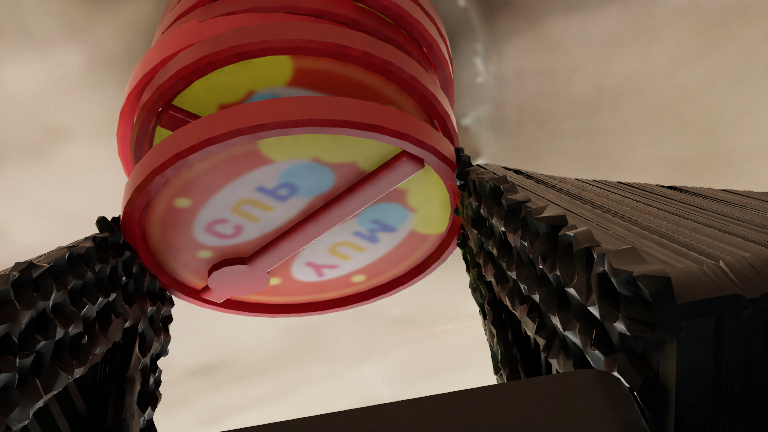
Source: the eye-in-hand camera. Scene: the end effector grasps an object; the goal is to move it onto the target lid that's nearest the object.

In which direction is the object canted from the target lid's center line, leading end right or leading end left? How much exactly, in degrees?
left, 5°

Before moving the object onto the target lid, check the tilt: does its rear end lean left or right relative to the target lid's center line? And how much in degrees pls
right, 5°

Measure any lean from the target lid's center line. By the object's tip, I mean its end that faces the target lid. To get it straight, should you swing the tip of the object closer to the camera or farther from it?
farther
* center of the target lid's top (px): [298, 174]
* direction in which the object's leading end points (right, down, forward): [-0.13, -0.82, 0.56]
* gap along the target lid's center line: 8 mm
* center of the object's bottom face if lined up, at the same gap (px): [297, 213]
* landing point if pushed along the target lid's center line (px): [301, 174]
